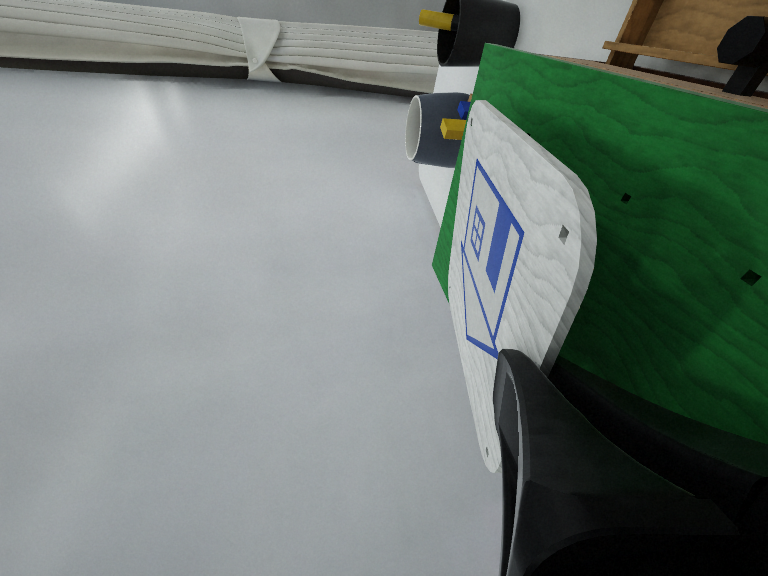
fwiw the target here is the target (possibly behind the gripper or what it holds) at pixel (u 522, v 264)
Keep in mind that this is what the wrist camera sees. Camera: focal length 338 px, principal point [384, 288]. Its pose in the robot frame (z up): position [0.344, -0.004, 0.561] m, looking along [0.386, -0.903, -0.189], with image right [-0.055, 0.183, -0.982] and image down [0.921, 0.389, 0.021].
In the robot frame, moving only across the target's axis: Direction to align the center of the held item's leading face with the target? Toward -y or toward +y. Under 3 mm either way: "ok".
-y

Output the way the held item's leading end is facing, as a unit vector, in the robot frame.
[-0.07, 0.20, -0.98]

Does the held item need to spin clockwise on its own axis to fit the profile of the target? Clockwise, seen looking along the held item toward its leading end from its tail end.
yes

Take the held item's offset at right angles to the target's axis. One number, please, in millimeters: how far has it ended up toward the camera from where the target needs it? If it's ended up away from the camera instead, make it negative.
+13.6 mm

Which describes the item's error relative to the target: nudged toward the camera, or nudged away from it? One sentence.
It's nudged toward the camera.

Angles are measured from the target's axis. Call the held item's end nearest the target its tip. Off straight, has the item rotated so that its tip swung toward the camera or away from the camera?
Toward the camera

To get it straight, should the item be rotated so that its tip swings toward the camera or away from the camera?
Away from the camera

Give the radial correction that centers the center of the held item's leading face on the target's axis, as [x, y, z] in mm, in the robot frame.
[0.2, -14.3, 0.0]

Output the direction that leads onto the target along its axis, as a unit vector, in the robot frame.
[0.00, 0.00, -1.00]

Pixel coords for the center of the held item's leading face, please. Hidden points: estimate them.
[486, 274]

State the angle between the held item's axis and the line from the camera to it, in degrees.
74.3

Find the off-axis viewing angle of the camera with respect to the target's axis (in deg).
56.9

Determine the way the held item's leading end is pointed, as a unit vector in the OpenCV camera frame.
[1.00, -0.01, -0.02]

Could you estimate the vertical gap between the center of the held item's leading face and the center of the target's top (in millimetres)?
27.3

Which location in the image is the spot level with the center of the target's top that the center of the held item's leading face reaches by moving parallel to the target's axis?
[538, 273]

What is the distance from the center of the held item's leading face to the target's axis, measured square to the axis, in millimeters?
14.3
